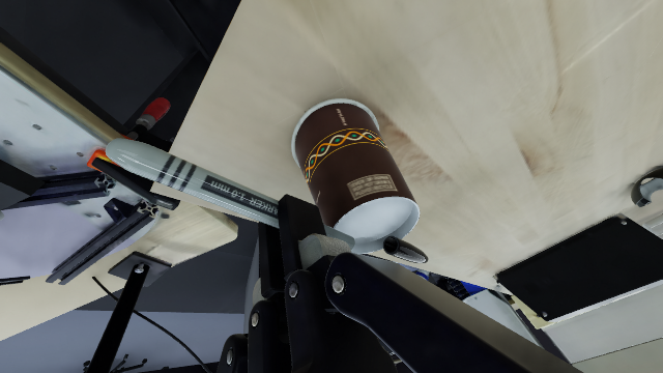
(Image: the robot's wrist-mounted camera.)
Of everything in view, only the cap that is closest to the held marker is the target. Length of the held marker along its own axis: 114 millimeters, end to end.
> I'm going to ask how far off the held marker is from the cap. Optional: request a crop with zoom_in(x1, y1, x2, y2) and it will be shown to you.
zoom_in(310, 190, 420, 300)
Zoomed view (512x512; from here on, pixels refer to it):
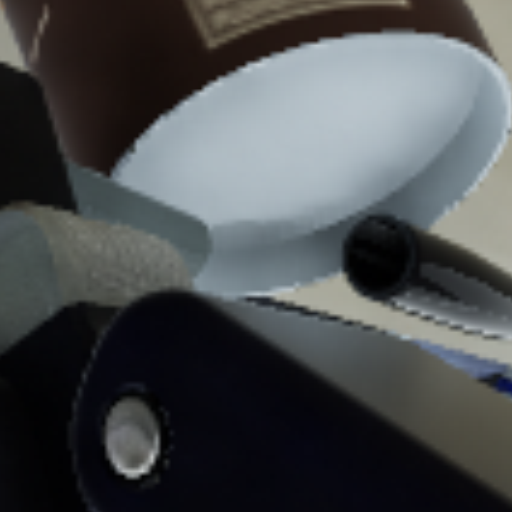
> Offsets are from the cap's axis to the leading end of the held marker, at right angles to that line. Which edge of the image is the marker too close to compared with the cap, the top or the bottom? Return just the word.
bottom
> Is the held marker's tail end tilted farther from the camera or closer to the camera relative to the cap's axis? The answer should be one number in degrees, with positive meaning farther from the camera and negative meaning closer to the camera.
2
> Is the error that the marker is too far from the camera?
Yes
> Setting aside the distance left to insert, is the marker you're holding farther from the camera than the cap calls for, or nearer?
Farther
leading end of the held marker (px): (185, 249)
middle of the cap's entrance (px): (377, 255)
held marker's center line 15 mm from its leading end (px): (102, 215)
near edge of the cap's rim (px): (407, 266)
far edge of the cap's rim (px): (348, 245)
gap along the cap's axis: 32.5 mm
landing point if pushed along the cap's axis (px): (329, 299)
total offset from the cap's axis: 10.2 mm
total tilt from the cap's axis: 3°
